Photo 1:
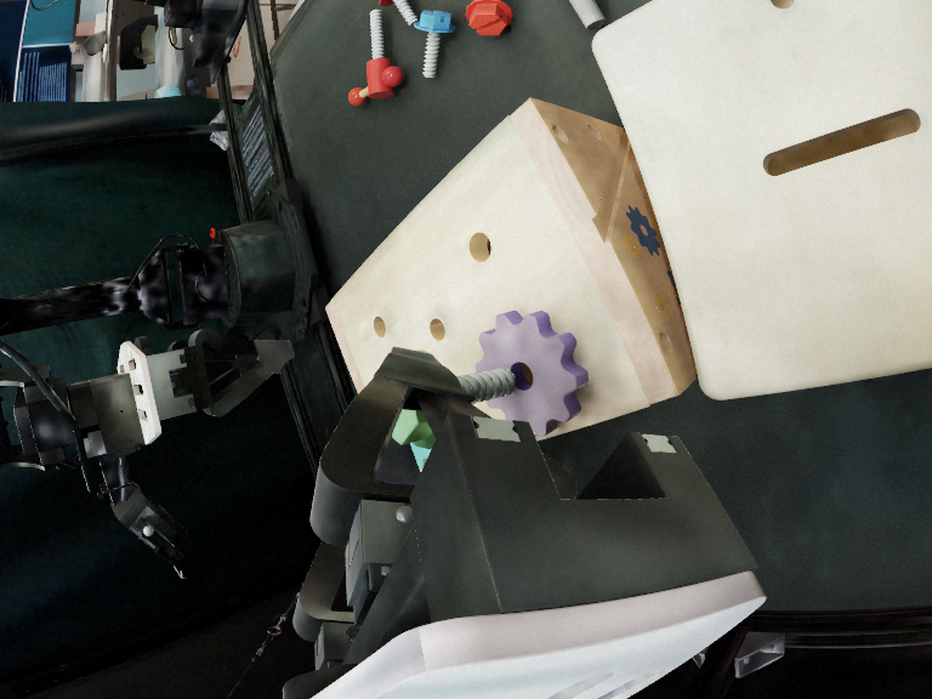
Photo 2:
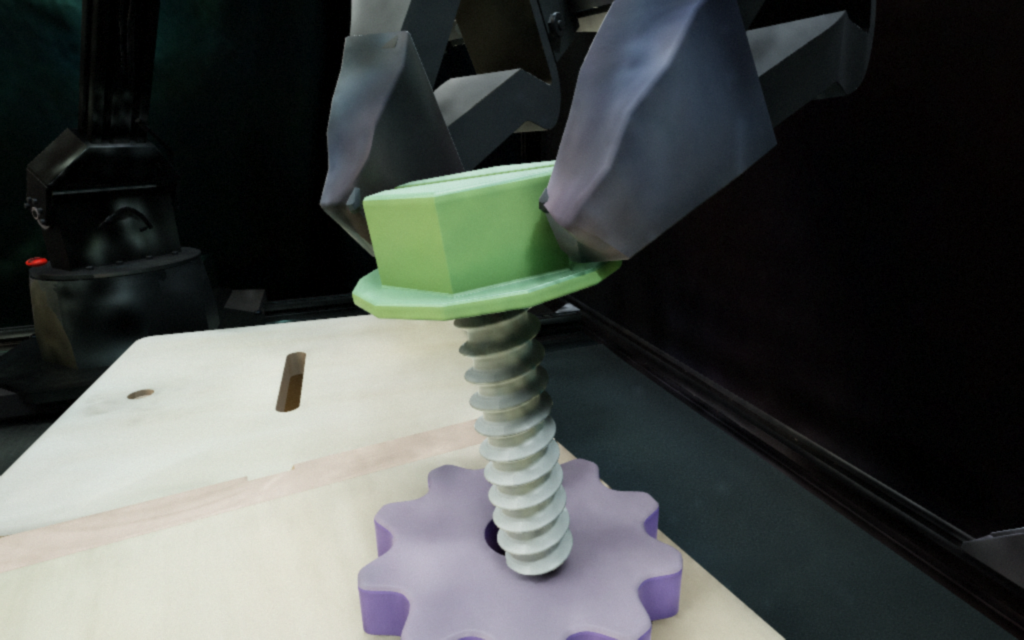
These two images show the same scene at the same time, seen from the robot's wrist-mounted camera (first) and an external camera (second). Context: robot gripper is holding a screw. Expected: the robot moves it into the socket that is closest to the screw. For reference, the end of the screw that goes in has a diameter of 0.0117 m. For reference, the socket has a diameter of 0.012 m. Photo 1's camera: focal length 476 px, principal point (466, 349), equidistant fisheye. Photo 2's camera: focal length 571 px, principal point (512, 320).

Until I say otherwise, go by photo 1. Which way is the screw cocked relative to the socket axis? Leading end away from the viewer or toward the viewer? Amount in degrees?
away, 3 degrees
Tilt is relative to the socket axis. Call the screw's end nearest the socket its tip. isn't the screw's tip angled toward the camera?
no
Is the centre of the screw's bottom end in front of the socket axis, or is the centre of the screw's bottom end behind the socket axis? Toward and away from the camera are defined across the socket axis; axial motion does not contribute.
behind
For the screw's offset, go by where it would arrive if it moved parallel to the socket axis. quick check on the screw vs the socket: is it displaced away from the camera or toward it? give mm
away from the camera, 7.4 mm
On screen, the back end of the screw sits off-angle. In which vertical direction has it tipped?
Up
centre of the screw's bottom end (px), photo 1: (507, 381)
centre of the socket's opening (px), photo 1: (521, 376)
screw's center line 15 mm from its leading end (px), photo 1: (482, 387)
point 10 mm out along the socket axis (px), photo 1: (505, 383)
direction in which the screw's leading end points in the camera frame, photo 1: [0.72, -0.09, 0.69]
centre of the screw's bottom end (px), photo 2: (539, 553)
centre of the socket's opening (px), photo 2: (520, 532)
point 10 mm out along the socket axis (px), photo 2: (519, 481)
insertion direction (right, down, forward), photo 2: [0.02, 0.95, 0.31]
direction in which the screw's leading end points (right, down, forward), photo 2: [0.16, 0.93, 0.32]
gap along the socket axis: 1.3 mm
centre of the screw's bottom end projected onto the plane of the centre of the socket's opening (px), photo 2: (539, 560)
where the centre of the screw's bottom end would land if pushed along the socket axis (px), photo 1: (509, 380)
